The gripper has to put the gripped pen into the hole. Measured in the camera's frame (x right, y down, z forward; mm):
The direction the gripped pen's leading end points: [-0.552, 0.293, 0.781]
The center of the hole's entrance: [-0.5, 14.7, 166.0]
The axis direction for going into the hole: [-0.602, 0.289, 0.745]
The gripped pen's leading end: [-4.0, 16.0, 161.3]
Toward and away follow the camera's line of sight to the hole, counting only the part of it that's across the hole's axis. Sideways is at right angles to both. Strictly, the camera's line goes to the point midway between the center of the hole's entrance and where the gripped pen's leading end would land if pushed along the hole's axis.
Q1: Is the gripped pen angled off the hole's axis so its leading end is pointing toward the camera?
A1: no
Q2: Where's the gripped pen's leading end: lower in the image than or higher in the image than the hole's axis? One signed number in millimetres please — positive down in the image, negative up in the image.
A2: 0.4
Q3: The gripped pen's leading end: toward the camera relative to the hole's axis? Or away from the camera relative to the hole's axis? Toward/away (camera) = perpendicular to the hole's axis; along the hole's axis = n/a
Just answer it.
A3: toward
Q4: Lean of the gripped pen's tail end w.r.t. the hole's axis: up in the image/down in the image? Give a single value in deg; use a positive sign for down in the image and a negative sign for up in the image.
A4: -1
